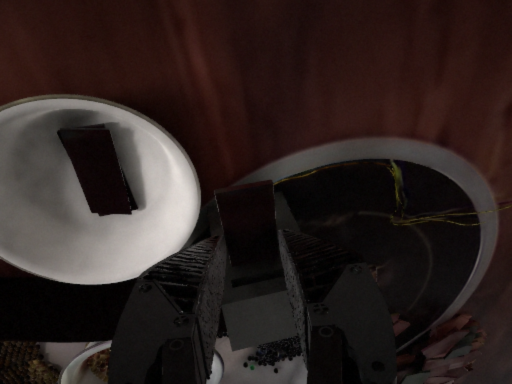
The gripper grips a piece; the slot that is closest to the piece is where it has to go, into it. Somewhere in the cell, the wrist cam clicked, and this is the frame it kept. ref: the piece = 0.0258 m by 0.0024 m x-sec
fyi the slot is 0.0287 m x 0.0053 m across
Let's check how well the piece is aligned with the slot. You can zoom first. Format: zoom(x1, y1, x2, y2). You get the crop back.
zoom(200, 130, 390, 320)
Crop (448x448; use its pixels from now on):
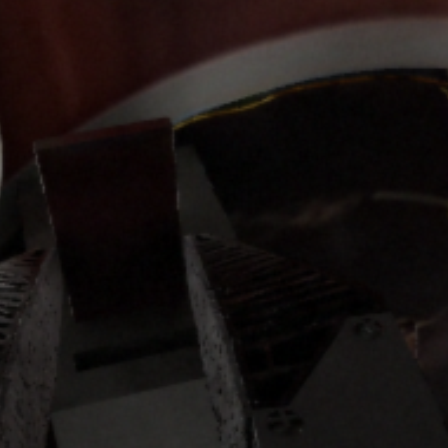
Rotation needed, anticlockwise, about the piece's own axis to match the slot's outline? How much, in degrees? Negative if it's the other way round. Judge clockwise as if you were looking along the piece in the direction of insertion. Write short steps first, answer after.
Across its leading end, its midline runs from (74, 320) to (185, 298)
Matched to the slot, that would run from (74, 322) to (184, 296)
So it's rolled about 3° clockwise
Answer: +3
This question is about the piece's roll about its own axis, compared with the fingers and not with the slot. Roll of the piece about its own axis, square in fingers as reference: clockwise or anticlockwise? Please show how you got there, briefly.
Across its leading end, its midline runs from (74, 320) to (185, 298)
Square in the fingers, that would run from (73, 314) to (186, 303)
So it's rolled about 7° anticlockwise
Answer: anticlockwise
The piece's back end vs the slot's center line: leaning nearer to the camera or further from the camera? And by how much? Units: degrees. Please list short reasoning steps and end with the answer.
If it were straight, the piece would be seen about 44° from end-on
It's seen about 35° from end-on
Its back end leans 44 - 35 = 9° nearer to the camera, so its leading end points further from the camera
Answer: nearer, 9°
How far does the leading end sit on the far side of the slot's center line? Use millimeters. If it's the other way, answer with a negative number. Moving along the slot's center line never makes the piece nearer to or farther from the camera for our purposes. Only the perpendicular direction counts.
+9.4
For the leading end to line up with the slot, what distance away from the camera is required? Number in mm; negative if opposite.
-9.4
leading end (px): (130, 309)
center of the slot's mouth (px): (139, 348)
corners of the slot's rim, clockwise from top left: (72, 353), (199, 325), (205, 343), (76, 372)
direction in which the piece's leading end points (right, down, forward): [0.08, 0.71, 0.70]
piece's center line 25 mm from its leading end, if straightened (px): (118, 226)
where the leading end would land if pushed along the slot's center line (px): (131, 317)
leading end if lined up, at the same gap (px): (137, 340)
